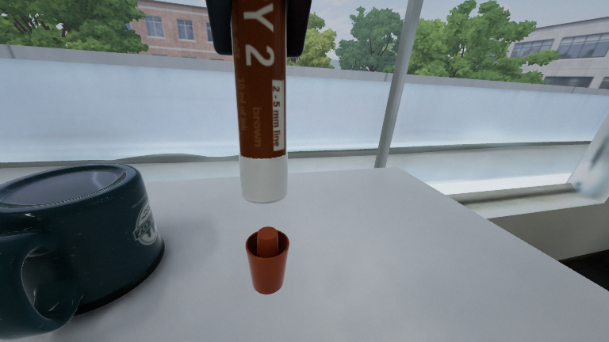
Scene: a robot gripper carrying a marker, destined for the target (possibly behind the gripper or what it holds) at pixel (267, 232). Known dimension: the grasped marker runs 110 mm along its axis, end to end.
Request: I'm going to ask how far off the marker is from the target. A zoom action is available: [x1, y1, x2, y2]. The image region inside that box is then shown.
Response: [180, 110, 330, 260]
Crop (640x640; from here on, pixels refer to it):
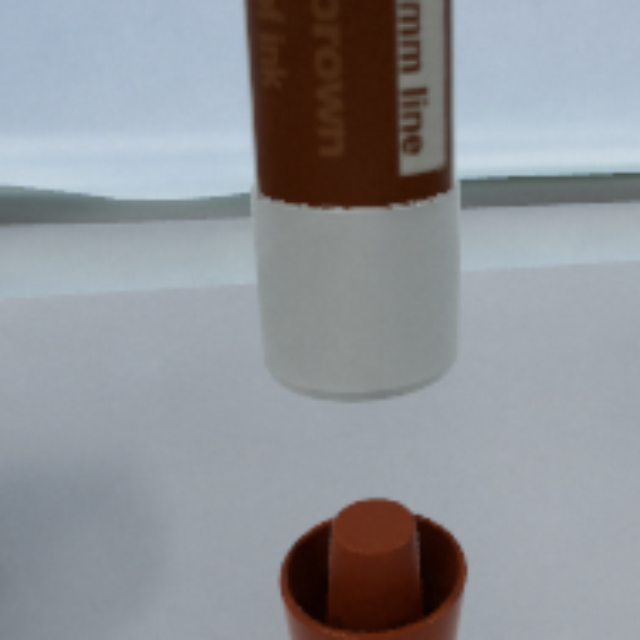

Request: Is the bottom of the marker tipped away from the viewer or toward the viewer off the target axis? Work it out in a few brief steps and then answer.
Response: If it were straight, the marker would be seen about 61° from end-on
It's seen about 66° from end-on
Its rear end leans 66 - 61 = 5° away from the viewer, so its bottom points toward the viewer
=> toward

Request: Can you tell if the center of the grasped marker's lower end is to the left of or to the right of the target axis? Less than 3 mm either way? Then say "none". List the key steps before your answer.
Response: Bottom at (364,360), target at (374,523)
Gap along the axis ≈ 18.5 mm
Pushed straight on, it lands at (367,523)
Its miss has a component of 6.7 px to the left
Scale that way ≈ 10.23 px/mm
Offset = 6.7 / 10.23 = 0.7 mm
=> none

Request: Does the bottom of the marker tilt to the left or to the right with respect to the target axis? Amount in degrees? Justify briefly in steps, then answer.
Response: Bottom at (364,360)
20 mm back along its center line: (354,144)
If it were straight, that would be at (359,149)
The difference has a component of 5.0 px to the left
At about 12.13 px/mm, that's 5.0 / 12.13 = 0.4 mm
Its rear end leans asin(0.4 / 20) = 1° that way, so its bottom points to the right
=> 1° right

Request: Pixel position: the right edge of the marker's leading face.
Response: (461,355)

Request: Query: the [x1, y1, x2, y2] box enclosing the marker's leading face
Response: [264, 323, 461, 405]

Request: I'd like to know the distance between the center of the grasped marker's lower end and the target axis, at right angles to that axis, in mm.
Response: 0.7
